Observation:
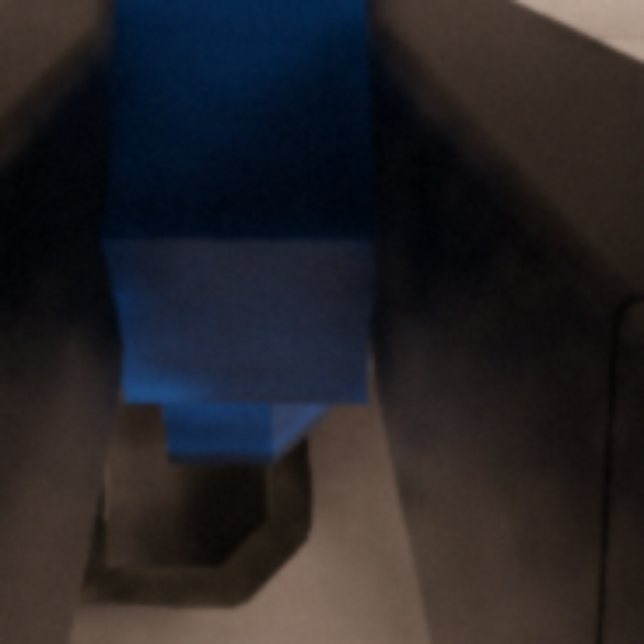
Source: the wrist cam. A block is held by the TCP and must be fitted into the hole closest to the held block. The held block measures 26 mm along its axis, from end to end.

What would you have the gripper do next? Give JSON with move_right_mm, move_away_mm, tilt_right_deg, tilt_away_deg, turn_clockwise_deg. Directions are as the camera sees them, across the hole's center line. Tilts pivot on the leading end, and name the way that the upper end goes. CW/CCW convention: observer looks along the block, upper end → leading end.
{"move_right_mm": -3.2, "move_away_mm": -3.3, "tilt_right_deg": 5, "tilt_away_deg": -9, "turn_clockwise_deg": 0}
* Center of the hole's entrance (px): [189, 409]
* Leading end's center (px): [254, 321]
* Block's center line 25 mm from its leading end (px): [240, 52]
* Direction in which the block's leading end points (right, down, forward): [0.05, 0.57, 0.82]
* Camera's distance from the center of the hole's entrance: 12.6 cm

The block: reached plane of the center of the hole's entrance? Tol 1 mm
No
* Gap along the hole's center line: 6.6 mm
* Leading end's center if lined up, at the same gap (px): [191, 373]
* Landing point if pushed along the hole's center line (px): [249, 360]
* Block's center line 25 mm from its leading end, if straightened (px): [279, 133]
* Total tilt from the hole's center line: 11 degrees
